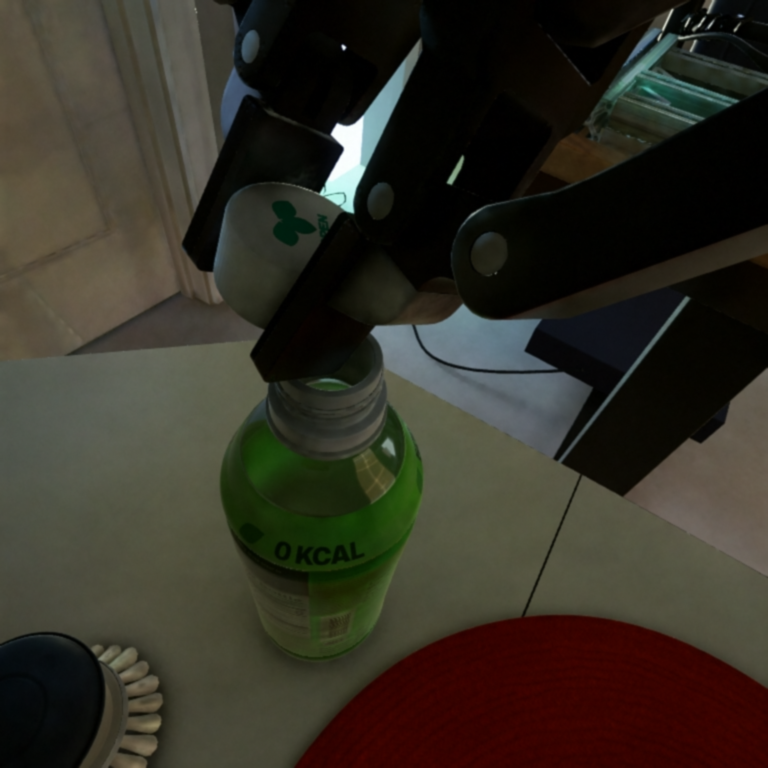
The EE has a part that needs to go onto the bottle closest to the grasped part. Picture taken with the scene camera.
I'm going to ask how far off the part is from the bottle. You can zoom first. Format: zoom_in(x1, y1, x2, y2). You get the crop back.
zoom_in(130, 150, 430, 450)
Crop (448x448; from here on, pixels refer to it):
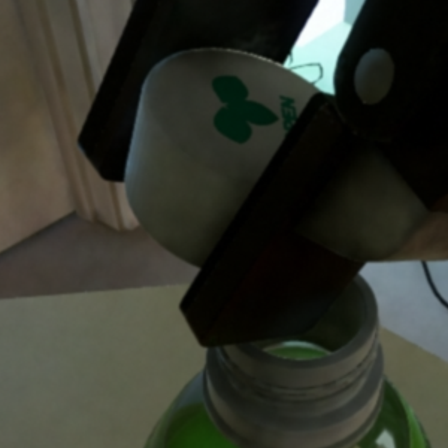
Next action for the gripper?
Swing the part's top 17° to the left, pivoting on its bottom. Shift the part 10.6 mm to the right and 8.7 mm toward the viewer. Then slide it straight on.
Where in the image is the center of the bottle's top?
(299, 305)
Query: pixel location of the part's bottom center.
(227, 206)
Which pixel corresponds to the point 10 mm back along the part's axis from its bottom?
(244, 155)
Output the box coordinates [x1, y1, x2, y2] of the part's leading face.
[123, 139, 321, 283]
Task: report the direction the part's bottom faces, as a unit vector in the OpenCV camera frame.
[-0.39, 0.58, 0.71]
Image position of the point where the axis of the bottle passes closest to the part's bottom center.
(301, 247)
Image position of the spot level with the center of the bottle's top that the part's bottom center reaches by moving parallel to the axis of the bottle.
(231, 266)
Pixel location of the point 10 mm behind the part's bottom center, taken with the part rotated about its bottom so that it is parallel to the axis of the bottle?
(223, 151)
